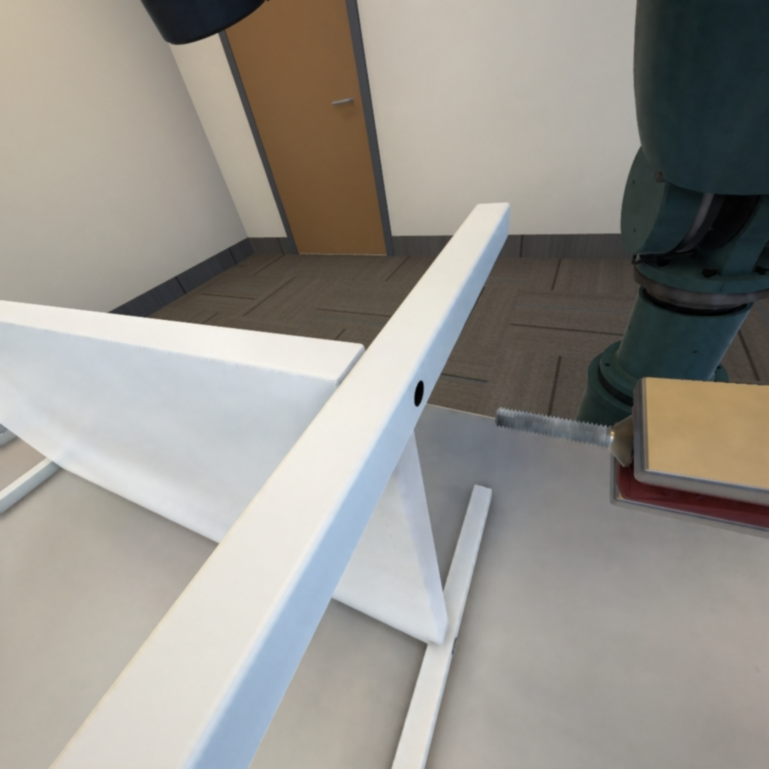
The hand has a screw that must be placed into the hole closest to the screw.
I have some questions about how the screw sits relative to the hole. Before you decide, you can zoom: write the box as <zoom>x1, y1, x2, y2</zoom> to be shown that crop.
<zoom>370, 220, 670, 520</zoom>
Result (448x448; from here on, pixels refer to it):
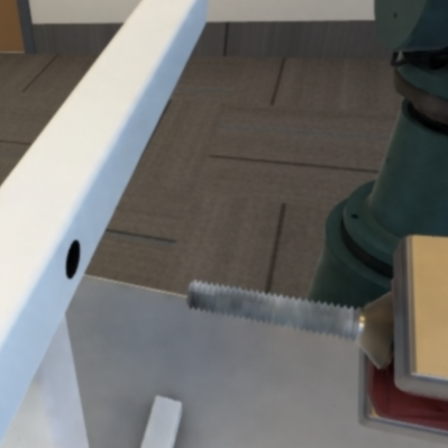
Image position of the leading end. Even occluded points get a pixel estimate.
(189, 293)
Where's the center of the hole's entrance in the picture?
(73, 259)
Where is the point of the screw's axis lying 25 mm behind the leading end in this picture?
(383, 329)
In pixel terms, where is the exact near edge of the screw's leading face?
(187, 293)
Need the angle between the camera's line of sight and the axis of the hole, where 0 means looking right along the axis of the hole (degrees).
71.9°
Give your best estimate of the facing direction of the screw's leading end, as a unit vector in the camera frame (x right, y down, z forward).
[-0.89, -0.15, 0.42]
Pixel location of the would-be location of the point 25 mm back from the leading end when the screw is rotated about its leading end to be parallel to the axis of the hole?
(382, 329)
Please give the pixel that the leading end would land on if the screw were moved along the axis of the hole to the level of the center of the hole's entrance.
(79, 273)
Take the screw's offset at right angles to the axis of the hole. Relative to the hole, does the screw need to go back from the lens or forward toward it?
Forward toward the lens, 4.7 mm.
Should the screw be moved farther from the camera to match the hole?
No
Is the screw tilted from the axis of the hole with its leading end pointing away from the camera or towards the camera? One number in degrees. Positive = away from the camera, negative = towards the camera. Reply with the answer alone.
1.1
